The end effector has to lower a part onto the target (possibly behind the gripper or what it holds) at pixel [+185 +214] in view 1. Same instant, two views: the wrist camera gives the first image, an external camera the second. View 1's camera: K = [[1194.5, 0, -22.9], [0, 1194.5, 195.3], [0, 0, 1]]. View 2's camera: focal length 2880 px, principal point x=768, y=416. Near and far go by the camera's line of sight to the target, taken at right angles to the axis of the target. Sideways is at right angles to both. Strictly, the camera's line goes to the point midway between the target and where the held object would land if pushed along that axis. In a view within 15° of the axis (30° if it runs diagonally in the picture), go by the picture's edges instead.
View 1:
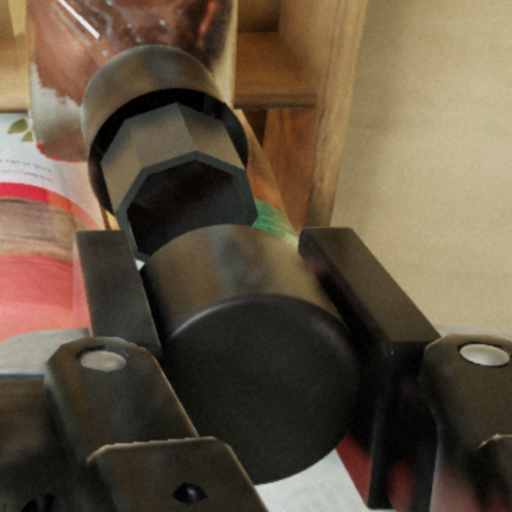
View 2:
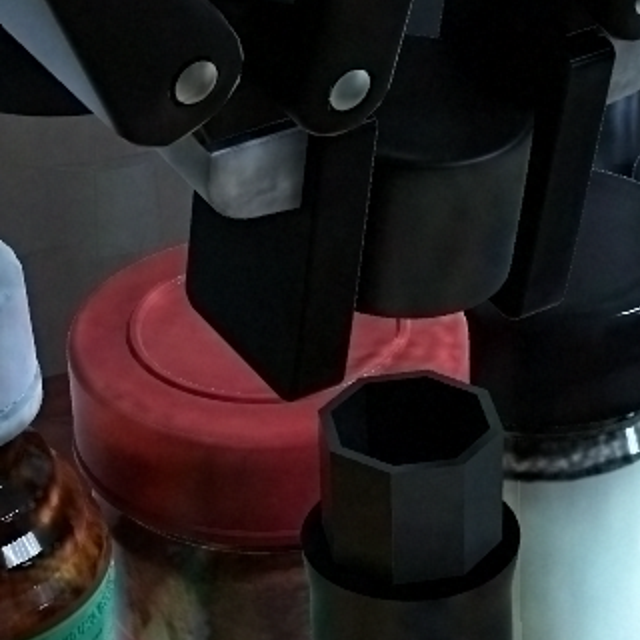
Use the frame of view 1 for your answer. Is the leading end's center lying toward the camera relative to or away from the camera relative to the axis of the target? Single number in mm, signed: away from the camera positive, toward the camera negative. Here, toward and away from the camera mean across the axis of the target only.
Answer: +1.9

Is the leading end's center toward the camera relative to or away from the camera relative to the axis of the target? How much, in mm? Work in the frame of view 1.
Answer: Away, 1.9 mm

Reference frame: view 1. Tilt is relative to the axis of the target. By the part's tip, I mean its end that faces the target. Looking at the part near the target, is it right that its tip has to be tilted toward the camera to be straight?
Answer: Yes

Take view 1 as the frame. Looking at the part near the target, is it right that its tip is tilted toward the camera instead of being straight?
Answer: No
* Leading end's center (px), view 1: x=220, y=312
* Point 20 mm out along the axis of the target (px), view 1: x=214, y=292
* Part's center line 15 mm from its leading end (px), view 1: x=244, y=373
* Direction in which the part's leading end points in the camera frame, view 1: [-0.01, -0.40, 0.92]
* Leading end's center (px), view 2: x=395, y=249
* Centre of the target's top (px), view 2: x=410, y=419
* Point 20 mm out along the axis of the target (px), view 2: x=408, y=271
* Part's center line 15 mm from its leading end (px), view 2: x=406, y=136
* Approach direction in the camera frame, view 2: [-0.06, 0.83, 0.56]
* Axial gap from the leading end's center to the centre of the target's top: 22.1 mm
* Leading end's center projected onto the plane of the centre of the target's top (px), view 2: x=398, y=413
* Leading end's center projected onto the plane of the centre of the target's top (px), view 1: x=188, y=225

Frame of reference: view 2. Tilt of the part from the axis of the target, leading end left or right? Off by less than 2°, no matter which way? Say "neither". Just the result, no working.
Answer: Left

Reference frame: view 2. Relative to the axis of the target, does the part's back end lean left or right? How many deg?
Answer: Right, 5°
